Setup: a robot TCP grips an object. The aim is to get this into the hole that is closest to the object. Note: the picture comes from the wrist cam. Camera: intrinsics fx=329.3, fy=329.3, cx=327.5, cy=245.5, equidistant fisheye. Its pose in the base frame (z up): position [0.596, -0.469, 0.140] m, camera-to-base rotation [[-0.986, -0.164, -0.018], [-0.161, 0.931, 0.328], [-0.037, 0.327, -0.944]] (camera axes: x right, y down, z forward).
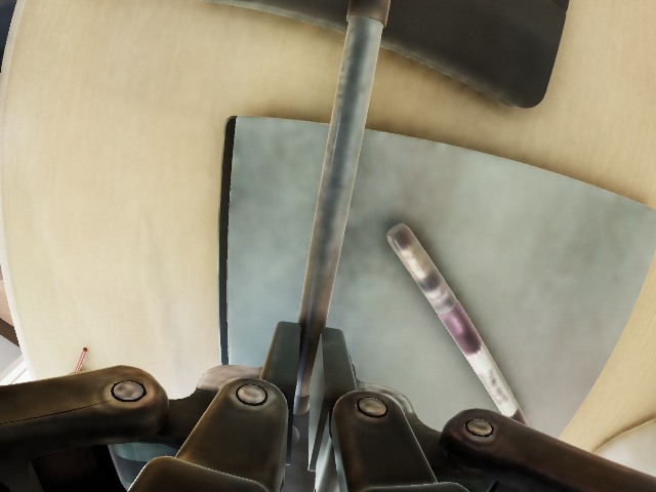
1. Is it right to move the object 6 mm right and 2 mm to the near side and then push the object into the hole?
Not yet. That move goes the wrong way. Swing the object's tail end 11° left and 13° to the near side, pivoting on its leading end. Move the object 6 mm left and 2 mm to the near side. Then push it straight in.
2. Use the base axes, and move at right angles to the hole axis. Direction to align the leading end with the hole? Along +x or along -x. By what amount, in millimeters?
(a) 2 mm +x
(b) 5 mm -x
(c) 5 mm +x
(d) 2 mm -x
c
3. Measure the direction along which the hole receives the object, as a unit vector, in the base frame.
[-0.12, 0.95, -0.28]
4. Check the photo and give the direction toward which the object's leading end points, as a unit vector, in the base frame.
[0.01, 1.00, -0.02]
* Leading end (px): (296, 407)
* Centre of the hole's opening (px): (285, 435)
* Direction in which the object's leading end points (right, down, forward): [-0.17, 0.92, 0.35]
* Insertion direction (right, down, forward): [-0.03, 0.81, 0.58]
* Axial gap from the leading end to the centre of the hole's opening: 19 mm
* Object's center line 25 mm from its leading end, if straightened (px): (292, 369)
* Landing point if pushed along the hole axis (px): (299, 428)
